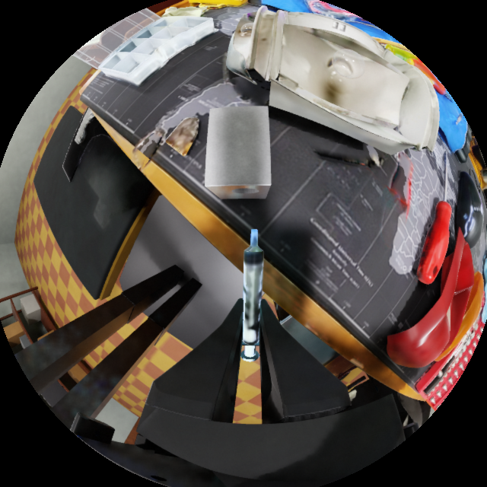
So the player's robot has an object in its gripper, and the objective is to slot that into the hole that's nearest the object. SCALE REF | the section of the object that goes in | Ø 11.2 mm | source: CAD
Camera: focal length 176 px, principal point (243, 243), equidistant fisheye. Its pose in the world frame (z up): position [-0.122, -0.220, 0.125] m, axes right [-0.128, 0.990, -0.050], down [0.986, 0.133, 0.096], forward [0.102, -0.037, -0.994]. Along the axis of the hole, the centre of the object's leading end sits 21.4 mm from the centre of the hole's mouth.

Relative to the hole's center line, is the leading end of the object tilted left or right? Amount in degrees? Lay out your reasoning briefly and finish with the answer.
Leading end at (254, 229)
50 mm back along its center line: (251, 311)
If it were straight, that would be at (252, 311)
The difference has a component of 1.1 px left
At about 1.63 px/mm, that's 1.1 / 1.63 = 0.7 mm
Its rear end leans asin(0.7 / 50) = 1° that way, so its leading end points right
Answer: Right, 1 degree
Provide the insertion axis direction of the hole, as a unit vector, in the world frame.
[-0.99, -0.12, 0.00]
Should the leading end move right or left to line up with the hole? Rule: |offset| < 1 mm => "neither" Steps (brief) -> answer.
Leading end at (254, 229), hole at (245, 191)
Gap along the axis ≈ 21.4 mm
Pushed straight in, it lands at (254, 191)
Its miss has a component of 9.2 px right
Scale that way ≈ 1.79 px/mm
Offset = 9.2 / 1.79 = 5.1 mm
Answer: Left
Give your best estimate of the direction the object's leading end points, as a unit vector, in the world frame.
[-0.99, -0.11, 0.00]
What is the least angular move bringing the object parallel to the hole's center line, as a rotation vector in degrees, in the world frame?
[0, 0, 1]
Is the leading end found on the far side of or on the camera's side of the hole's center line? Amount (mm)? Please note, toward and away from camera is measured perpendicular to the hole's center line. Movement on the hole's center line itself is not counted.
Hard to tell from this view: probably between 2.0 mm to the camera's side and 10.0 mm to the far side. A closer look or another angle would help.
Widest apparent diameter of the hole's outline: 27 px
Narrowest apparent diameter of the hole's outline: 5 px
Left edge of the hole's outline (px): (231, 191)
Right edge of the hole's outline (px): (259, 191)
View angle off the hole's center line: 78 degrees
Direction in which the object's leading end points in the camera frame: [0.02, -0.99, -0.10]
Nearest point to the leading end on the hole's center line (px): (245, 229)
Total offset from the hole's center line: 5.2 mm
